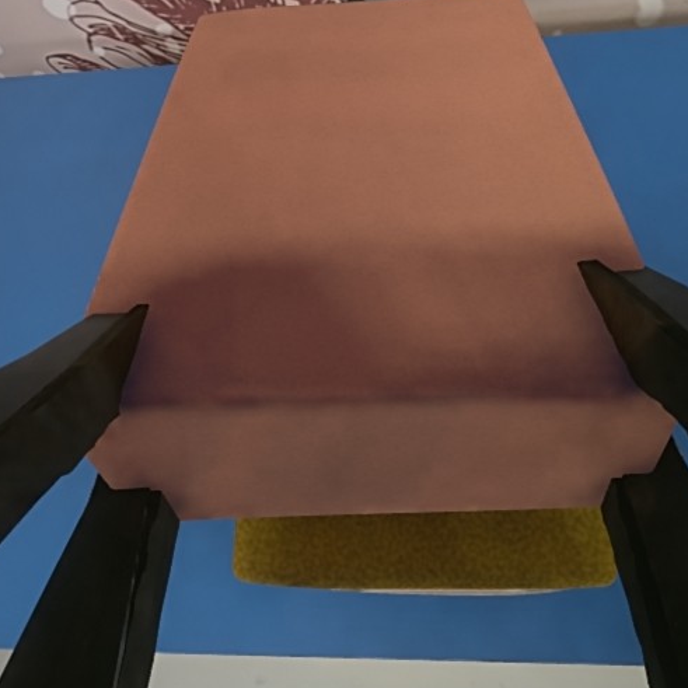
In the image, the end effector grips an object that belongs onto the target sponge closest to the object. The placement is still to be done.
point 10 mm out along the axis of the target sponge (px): (406, 275)
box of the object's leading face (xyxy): [136, 97, 643, 527]
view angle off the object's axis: 44°
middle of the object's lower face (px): (372, 253)
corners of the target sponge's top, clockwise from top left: (269, 115), (521, 93), (631, 586), (239, 595)
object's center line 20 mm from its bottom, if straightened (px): (364, 196)
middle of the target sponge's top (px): (407, 295)

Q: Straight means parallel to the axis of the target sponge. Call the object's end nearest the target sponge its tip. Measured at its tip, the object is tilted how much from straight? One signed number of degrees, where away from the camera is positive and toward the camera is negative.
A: -15°

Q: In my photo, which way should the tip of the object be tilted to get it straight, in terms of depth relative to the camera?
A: Away from the camera
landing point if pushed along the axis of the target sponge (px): (379, 297)
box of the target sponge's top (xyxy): [239, 93, 631, 595]

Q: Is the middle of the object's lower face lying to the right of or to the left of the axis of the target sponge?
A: left
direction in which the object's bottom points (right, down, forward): [0.11, 0.73, 0.67]

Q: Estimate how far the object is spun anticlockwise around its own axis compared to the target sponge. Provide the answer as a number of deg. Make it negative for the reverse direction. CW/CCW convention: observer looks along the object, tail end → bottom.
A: 0
